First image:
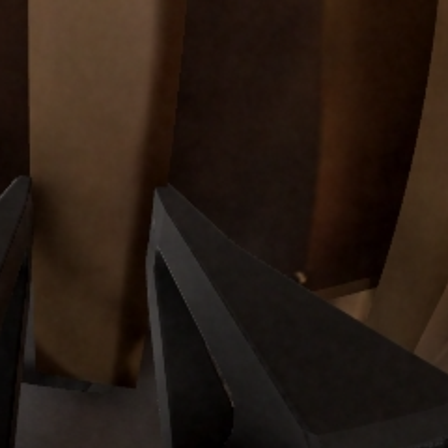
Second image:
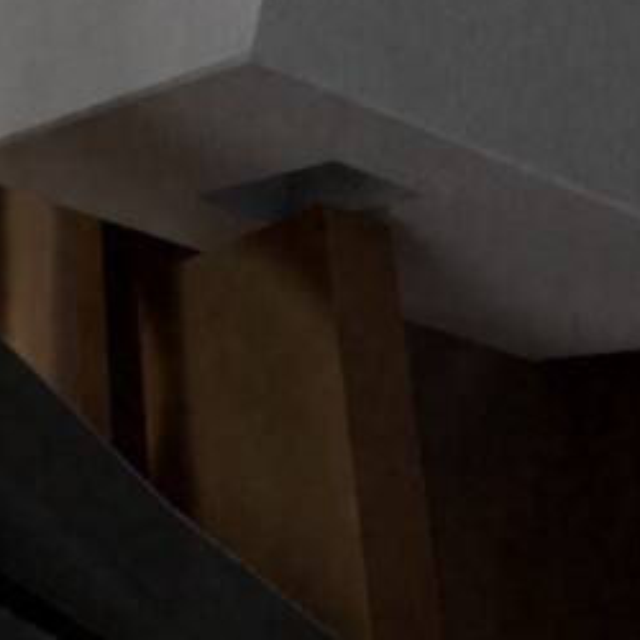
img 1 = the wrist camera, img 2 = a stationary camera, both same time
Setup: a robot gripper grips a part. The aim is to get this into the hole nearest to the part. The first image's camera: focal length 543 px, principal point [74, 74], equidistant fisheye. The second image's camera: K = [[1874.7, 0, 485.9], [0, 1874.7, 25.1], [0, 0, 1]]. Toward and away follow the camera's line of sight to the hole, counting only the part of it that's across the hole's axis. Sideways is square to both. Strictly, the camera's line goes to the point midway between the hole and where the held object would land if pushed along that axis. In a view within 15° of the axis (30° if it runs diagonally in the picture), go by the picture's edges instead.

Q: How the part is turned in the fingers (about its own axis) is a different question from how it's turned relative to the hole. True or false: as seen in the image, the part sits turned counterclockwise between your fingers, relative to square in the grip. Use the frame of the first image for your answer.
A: False

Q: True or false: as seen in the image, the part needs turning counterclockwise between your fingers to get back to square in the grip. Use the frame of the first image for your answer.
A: True

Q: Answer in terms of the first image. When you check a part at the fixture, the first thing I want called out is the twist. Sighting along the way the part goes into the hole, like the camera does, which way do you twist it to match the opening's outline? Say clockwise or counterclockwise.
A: counterclockwise

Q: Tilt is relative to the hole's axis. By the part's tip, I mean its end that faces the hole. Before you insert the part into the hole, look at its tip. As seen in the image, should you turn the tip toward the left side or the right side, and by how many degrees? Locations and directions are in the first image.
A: The left side, 17 degrees

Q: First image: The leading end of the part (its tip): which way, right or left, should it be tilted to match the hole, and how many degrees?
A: Left, 17°

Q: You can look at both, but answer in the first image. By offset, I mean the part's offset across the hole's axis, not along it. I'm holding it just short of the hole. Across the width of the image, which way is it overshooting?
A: To the right.

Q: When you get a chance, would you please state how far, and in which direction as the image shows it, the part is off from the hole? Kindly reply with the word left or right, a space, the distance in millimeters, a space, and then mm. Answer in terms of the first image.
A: right 5.2 mm

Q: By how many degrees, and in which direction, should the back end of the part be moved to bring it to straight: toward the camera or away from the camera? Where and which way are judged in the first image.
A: 2°, toward the camera

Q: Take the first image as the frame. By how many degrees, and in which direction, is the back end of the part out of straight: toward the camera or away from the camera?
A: 2°, away from the camera
